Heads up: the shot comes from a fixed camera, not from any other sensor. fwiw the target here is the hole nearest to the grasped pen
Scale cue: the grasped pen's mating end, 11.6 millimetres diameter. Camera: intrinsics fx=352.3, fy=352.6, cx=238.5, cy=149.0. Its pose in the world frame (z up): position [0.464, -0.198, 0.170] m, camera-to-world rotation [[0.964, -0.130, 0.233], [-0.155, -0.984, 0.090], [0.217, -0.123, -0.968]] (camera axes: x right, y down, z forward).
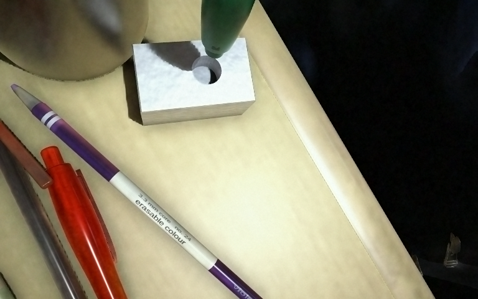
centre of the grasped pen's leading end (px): [214, 50]
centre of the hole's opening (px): [206, 69]
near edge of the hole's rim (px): [201, 83]
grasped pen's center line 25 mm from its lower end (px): [224, 13]
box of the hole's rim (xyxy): [191, 55, 221, 84]
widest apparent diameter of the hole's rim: 30 px
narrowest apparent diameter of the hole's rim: 28 px
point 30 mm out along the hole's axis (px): [218, 39]
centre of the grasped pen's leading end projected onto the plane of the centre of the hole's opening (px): [206, 70]
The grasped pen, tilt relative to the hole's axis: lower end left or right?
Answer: right
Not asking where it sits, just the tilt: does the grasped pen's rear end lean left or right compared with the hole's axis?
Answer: left
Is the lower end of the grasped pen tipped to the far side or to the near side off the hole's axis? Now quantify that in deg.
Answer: near side, 1°
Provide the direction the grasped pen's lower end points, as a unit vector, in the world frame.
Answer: [0.03, -0.04, -1.00]
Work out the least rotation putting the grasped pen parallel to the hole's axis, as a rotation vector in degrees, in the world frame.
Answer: [2, 2, 0]
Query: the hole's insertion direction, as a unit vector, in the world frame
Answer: [0.00, 0.00, -1.00]
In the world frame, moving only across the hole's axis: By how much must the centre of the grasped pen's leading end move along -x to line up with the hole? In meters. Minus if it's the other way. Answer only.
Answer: -0.0001
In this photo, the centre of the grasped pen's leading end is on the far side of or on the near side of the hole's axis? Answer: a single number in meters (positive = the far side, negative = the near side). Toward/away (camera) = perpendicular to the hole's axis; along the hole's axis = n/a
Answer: -0.0004
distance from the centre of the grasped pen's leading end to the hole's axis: 0.0004 m
